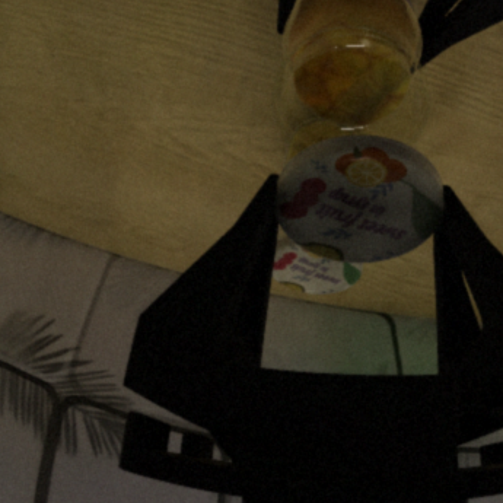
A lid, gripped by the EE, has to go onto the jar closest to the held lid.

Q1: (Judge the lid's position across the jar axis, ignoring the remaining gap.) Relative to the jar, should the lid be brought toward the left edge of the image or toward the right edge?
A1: It should be brought toward the left edge.
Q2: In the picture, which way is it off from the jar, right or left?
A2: right
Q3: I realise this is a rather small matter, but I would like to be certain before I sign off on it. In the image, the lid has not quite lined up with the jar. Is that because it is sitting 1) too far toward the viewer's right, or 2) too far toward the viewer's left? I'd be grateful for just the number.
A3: 1
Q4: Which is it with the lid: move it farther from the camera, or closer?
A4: Move it closer to the camera, 26.9 mm.
